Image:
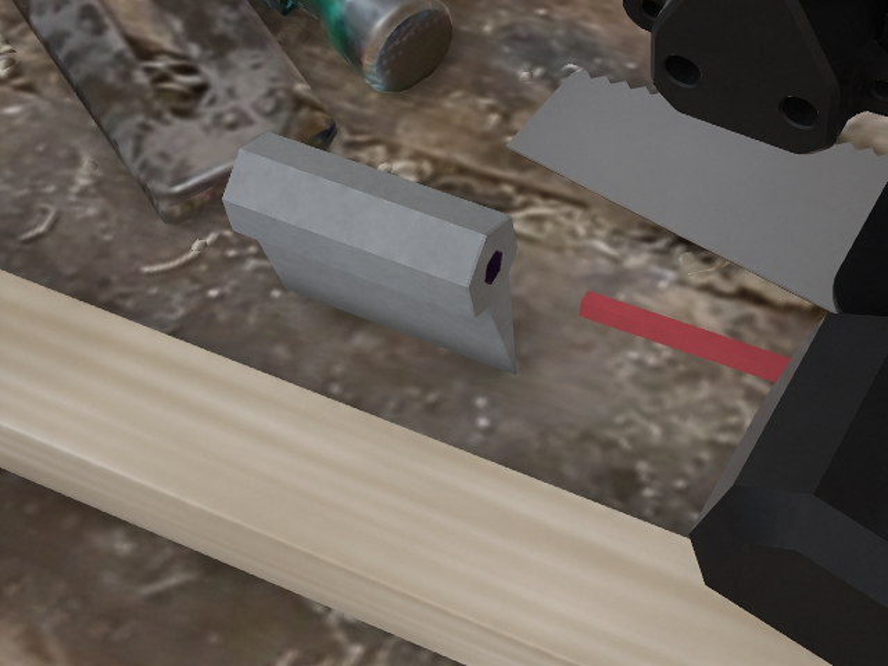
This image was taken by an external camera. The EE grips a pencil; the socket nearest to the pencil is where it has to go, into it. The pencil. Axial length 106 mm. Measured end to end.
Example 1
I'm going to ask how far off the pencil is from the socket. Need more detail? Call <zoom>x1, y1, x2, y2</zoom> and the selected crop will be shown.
<zoom>350, 60, 720, 430</zoom>
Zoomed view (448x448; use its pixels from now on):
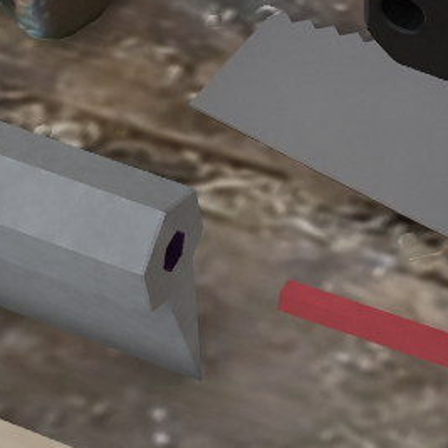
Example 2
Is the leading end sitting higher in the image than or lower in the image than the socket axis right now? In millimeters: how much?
1 mm lower
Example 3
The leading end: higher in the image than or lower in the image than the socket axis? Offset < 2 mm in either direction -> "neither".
neither
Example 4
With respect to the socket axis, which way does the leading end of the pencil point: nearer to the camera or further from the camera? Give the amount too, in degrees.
0°
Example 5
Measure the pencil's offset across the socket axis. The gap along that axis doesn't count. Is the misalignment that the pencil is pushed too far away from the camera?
No
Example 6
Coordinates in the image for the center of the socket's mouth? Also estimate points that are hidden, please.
(174,251)
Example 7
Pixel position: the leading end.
(285,295)
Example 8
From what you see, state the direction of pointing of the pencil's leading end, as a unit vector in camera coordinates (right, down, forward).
[-0.88, -0.31, 0.37]
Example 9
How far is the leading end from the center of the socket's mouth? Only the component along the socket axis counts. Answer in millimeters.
22 mm
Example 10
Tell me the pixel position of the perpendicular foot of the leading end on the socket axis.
(294,294)
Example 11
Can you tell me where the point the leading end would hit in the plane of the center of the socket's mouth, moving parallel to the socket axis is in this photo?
(164,252)
